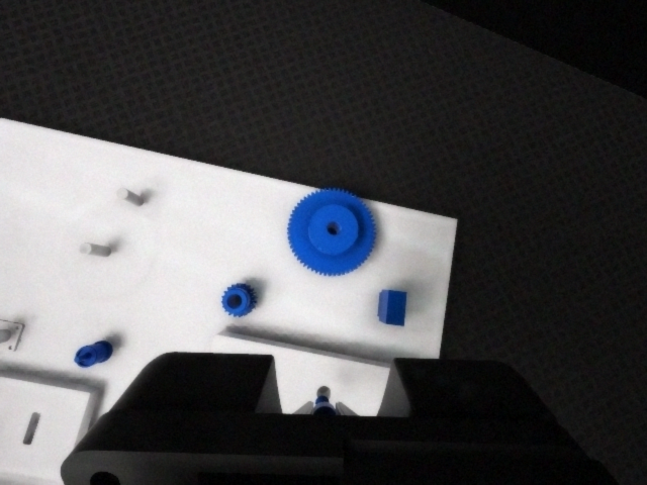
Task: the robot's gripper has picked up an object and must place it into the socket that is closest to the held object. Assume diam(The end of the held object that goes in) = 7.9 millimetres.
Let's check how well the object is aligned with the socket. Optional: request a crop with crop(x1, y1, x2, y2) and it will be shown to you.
crop(260, 330, 370, 440)
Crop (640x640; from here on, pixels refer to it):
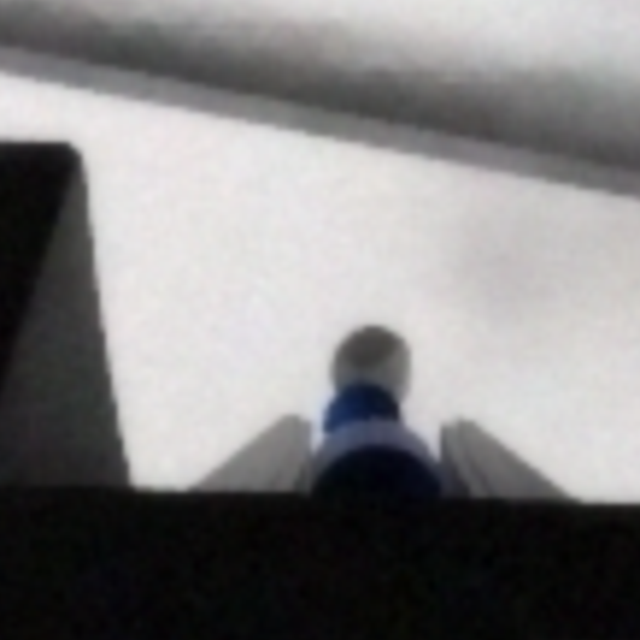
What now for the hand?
Tilt the object's rear end 6° away from the camera, pivoting on its leading end. Shift the object 2 mm right and 2 mm away from the camera. Then guide it straight in.
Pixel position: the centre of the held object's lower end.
(362, 425)
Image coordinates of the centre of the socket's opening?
(373, 371)
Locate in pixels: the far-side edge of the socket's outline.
(382, 414)
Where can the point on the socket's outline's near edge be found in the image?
(365, 327)
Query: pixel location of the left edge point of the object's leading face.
(322, 435)
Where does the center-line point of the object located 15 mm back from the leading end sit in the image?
(370, 477)
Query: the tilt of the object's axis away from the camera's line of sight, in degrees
15°
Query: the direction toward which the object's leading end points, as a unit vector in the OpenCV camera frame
[-0.05, 0.24, 0.97]
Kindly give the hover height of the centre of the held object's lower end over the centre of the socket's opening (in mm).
19 mm
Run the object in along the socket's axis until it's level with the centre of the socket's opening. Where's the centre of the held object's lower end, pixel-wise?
(350, 355)
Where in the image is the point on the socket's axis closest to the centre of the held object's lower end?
(388, 443)
